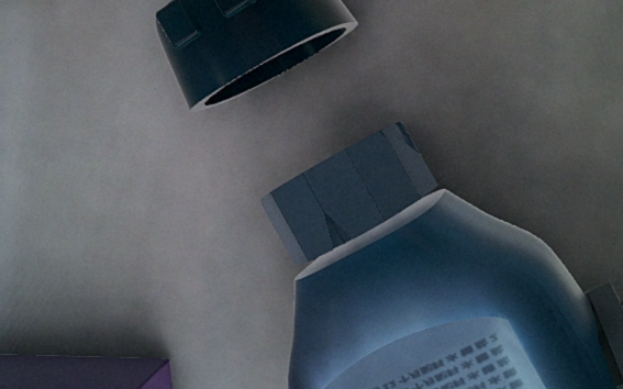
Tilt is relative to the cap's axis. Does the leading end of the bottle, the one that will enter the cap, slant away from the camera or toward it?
away
